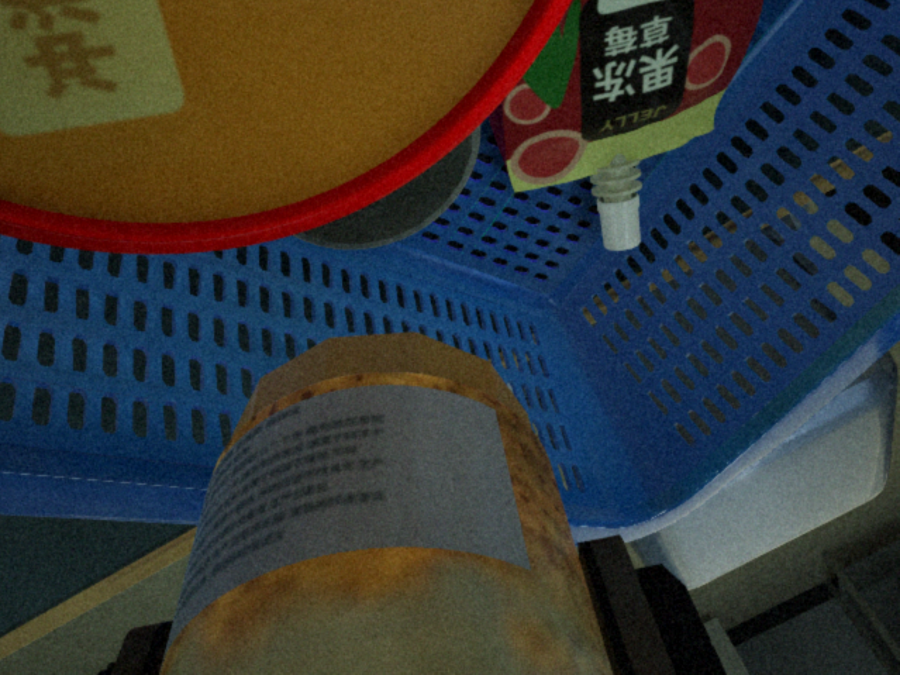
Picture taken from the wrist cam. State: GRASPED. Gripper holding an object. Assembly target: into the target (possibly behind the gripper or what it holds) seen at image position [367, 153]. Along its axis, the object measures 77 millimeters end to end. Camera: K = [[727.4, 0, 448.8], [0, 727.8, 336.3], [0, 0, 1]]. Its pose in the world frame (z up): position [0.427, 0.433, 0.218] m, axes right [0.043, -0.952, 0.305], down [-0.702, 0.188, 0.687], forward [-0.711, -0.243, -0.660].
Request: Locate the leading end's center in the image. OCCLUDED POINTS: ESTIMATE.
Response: [384, 454]
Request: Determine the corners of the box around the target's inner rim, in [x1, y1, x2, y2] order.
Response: [253, 44, 472, 244]
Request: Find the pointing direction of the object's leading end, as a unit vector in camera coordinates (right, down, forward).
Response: [-0.09, -0.55, 0.83]
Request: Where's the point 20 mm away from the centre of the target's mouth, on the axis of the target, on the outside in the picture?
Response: [384, 192]
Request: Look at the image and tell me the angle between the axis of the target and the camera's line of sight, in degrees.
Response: 33°
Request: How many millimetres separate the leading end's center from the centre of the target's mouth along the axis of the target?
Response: 92.6 mm
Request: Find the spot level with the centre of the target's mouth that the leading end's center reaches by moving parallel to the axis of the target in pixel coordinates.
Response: [307, 207]
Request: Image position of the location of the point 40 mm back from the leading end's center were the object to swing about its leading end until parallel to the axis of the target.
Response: [439, 634]
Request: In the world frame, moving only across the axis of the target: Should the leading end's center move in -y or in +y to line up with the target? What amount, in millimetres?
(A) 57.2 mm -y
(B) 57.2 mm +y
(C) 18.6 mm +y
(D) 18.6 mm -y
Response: D
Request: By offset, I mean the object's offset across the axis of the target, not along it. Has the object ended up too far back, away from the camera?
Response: Yes
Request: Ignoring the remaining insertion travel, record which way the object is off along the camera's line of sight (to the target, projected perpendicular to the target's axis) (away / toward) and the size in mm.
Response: Away, 10.5 mm
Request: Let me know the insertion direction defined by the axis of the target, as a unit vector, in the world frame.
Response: [0.00, 0.00, -1.00]
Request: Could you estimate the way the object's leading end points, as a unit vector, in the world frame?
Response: [-0.21, -0.22, -0.95]
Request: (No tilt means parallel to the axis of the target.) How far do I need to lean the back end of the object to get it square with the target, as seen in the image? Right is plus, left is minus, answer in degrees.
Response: 10°
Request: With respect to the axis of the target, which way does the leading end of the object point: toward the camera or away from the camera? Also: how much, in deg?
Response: away, 15°
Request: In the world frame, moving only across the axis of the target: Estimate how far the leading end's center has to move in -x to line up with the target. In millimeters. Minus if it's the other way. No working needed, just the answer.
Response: -15.3
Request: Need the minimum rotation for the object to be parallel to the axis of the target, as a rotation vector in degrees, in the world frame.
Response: [13, -12, 0]
